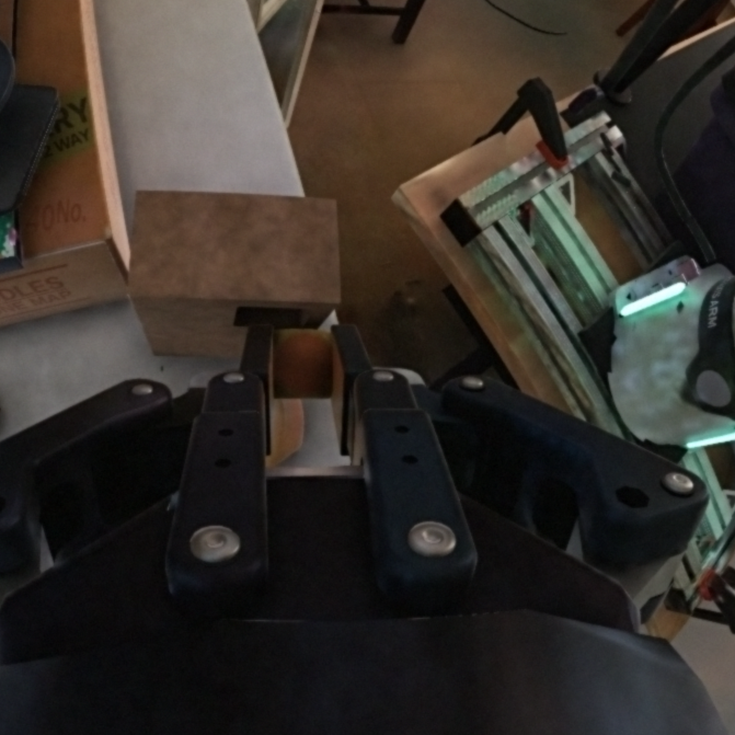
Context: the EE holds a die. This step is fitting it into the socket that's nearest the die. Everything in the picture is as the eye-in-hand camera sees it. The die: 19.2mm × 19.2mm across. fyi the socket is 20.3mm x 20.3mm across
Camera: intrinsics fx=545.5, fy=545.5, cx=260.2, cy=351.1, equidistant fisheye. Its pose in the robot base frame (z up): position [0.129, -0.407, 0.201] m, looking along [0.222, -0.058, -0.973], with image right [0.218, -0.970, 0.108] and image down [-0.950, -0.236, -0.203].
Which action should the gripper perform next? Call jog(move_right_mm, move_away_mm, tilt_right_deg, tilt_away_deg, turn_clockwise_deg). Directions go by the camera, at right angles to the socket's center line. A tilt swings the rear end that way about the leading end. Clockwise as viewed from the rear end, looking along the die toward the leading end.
jog(-7.4, -9.8, 1, -7, -1)
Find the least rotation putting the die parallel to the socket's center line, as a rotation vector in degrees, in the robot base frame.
[-2, 7, 0]
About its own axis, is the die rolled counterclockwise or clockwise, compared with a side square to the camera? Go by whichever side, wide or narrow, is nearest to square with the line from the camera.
clockwise
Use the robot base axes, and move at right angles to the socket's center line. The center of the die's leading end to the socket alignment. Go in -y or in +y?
+y
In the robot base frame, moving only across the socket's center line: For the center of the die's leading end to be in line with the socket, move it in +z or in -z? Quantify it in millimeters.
+z, 8.6 mm
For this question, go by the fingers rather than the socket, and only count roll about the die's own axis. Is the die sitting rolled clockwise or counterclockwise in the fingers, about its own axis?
clockwise
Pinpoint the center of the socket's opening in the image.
(272, 318)
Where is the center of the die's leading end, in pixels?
(298, 332)
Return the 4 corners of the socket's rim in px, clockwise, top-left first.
(237, 306), (315, 309), (301, 328), (232, 326)
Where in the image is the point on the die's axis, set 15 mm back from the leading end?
(298, 384)
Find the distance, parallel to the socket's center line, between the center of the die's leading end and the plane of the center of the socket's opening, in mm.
1.7 mm
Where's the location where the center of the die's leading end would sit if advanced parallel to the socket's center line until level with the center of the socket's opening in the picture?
(298, 326)
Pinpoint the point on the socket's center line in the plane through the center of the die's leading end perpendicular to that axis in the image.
(272, 323)
